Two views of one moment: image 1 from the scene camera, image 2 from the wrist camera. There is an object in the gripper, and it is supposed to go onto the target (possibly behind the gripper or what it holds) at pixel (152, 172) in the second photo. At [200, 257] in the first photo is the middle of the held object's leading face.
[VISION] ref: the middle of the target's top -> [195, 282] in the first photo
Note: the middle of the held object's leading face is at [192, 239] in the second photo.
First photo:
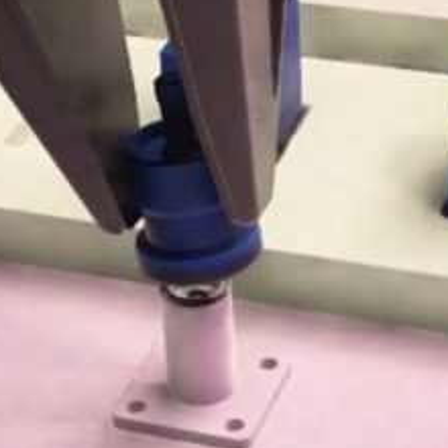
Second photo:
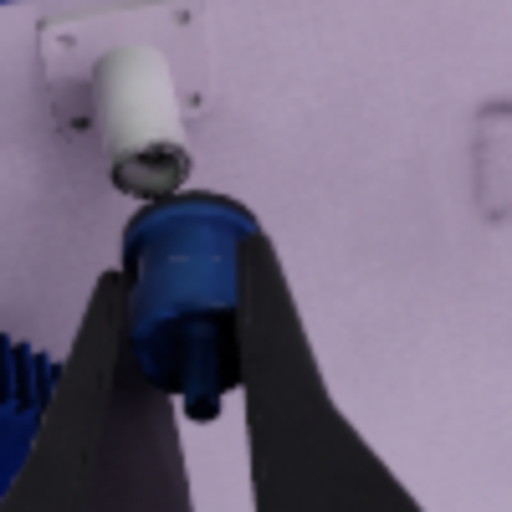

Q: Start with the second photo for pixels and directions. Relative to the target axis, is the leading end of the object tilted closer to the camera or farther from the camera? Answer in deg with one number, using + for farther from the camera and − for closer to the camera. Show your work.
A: If it were straight, the object would be seen about 49° from end-on
It's seen about 44° from end-on
Its rear end leans 49 - 44 = 5° closer to the camera, so its leading end points farther from the camera
Answer: +5

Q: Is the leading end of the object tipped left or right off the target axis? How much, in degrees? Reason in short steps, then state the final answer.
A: Leading end at [192, 239]
20 mm back along its center line: [201, 395]
If it were straight, that would be at [232, 403]
The difference has a component of 28.0 px left
At about 10.94 px/mm, that's 28.0 / 10.94 = 2.6 mm
Its rear end leans asin(2.6 / 20) = 7° that way, so its leading end points right
Answer: right, 7°

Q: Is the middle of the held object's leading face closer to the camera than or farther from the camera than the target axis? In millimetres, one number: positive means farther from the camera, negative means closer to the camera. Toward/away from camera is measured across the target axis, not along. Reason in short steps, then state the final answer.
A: The second photo: leading end at [192, 239], target at [152, 172]
The first photo: leading end at [200, 257], target at [195, 282]
Let g be the gap along the axis, d the offset away from the second photo's camera, and s the offset to the right in the second photo
s ≈ 2.3 mm
In the second photo it looks 7.4 mm out along the axis: 0.73 g + 0.68 d - 0.01 s = 7.4
In the first photo it looks 2.8 mm out along the axis: 0.82 g - 0.53 d - 0.19 s = 2.8
Solving: g = 6.5 mm, d = 3.9 mm
Answer: +3.9
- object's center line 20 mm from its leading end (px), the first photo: [172, 94]
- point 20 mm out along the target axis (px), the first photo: [183, 134]
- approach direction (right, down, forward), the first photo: [0.07, 0.80, 0.59]
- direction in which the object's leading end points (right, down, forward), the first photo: [0.16, 0.86, 0.48]
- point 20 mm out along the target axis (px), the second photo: [188, 327]
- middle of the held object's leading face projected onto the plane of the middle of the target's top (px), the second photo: [180, 192]
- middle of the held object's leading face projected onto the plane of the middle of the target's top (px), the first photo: [204, 304]

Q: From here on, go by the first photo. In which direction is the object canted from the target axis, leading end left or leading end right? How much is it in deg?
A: right, 5°
